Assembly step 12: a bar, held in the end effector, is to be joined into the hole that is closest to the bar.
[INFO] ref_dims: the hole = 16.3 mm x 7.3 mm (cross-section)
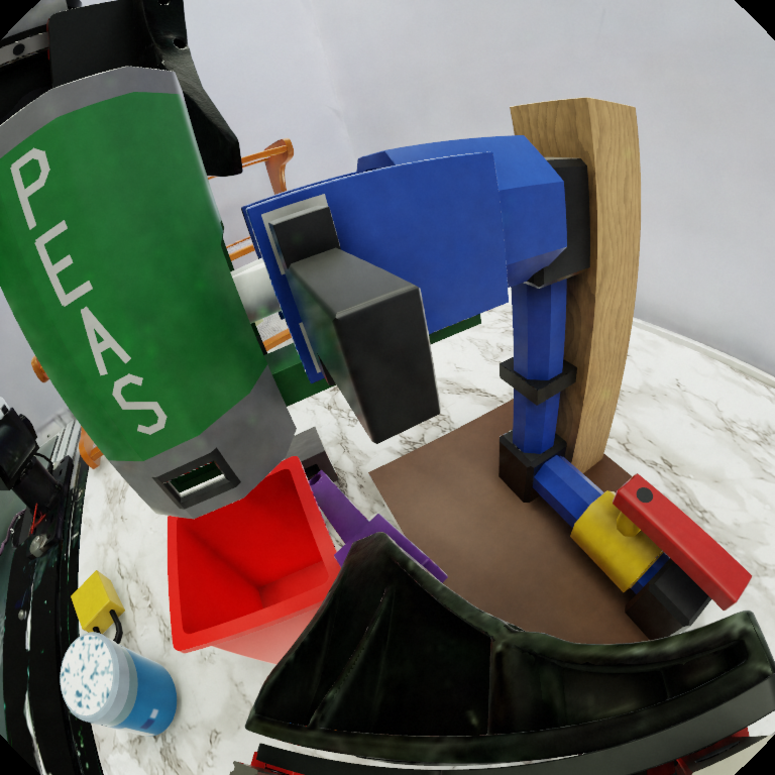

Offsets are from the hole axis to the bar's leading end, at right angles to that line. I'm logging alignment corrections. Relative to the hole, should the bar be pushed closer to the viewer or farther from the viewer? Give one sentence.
It should be pushed farther from the viewer.

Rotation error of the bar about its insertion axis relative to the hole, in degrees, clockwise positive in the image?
-15

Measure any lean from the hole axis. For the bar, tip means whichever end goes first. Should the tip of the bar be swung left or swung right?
It should be swung right.

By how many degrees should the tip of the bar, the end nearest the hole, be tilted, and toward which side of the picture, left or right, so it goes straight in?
8° to the right

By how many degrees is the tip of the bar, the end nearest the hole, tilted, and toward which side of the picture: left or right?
8° to the left

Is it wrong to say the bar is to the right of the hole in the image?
No

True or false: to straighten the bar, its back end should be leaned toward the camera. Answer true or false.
false

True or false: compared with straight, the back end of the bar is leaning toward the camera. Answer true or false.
true

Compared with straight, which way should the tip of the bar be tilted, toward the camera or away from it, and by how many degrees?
Toward the camera, 5°
